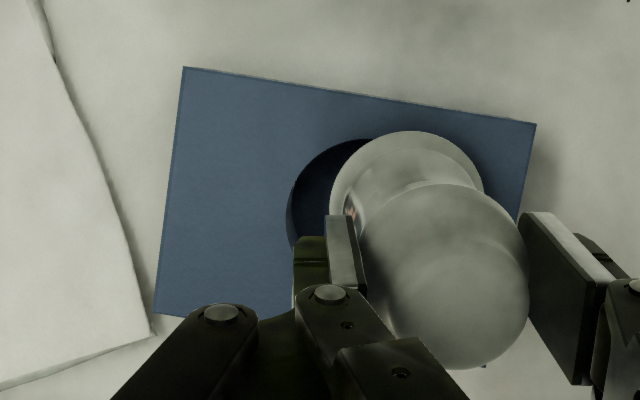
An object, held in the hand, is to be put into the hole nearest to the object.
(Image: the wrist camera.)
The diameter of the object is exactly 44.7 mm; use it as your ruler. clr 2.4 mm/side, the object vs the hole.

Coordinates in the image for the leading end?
(406, 206)
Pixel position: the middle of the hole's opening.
(367, 220)
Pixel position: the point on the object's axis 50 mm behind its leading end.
(441, 273)
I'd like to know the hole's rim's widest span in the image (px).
164 px
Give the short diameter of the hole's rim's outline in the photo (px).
160 px
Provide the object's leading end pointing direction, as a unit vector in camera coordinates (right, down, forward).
[-0.04, -0.29, 0.96]
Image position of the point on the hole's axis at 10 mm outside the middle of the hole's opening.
(368, 227)
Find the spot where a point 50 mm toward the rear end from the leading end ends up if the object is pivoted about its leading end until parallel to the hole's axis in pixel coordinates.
(424, 245)
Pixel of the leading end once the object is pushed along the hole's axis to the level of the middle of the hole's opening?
(404, 201)
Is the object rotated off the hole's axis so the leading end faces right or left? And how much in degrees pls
Left, 5°
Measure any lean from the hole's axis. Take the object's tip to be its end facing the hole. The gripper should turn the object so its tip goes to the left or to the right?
So the tip goes to the right.
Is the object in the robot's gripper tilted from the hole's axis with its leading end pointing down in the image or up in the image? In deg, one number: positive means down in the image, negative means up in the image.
-8
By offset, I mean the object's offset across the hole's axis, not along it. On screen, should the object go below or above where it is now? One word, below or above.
below
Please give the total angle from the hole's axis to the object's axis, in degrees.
9°
